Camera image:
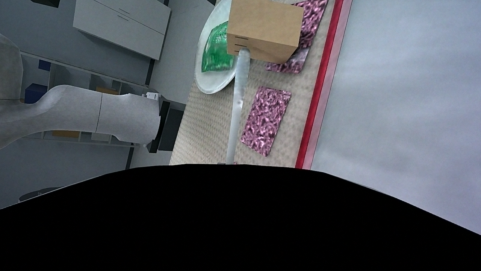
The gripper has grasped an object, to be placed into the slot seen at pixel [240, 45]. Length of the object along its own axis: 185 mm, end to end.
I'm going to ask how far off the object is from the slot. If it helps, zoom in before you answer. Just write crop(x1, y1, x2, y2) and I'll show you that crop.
crop(200, 10, 300, 110)
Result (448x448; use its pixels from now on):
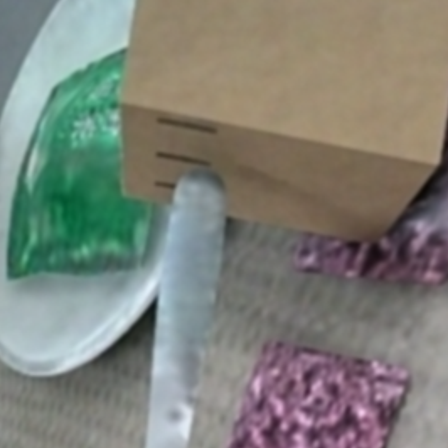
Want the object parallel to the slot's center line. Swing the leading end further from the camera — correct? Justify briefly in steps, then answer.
If it were straight, the object would be seen about 63° from end-on
It's seen about 44° from end-on
Its tail end leans 63 - 44 = 19° nearer to the camera, so its leading end points further from the camera
Answer: no
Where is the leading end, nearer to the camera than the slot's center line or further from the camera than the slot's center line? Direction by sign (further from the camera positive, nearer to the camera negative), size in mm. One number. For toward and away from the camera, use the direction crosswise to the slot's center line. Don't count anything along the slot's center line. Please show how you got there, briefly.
Leading end at (204,169), slot at (183,158)
Gap along the axis ≈ 5.7 mm
Pushed straight in, it lands at (208,145)
Its miss has a component of 17.8 px nearer to the camera
Scale that way ≈ 2.15 px/mm
Offset = 17.8 / 2.15 = 8.3 mm
Answer: -8.3
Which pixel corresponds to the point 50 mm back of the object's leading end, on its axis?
(180,346)
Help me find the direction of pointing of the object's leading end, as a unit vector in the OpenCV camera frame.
[0.12, -0.94, 0.33]
